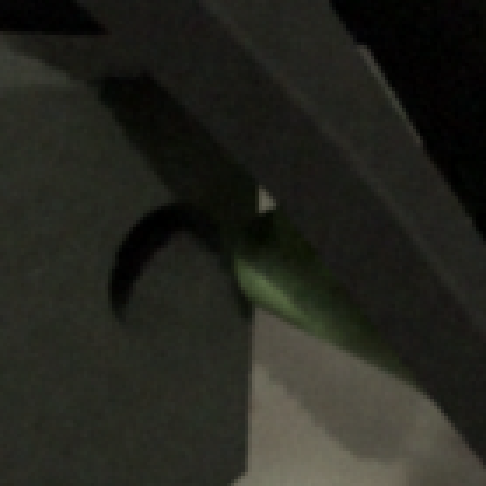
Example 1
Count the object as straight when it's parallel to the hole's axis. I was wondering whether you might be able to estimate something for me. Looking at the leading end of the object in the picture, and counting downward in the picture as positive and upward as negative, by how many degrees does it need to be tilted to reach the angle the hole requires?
+3.8°

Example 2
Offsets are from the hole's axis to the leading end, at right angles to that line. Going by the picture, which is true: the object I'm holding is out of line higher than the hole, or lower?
higher

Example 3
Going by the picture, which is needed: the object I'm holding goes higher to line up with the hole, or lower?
lower

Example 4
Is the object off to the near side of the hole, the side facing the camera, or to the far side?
far

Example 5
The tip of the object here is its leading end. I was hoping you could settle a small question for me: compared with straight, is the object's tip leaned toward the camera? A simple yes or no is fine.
No

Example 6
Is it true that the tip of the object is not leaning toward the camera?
Yes

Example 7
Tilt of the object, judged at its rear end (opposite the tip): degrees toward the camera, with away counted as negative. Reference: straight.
13.5°
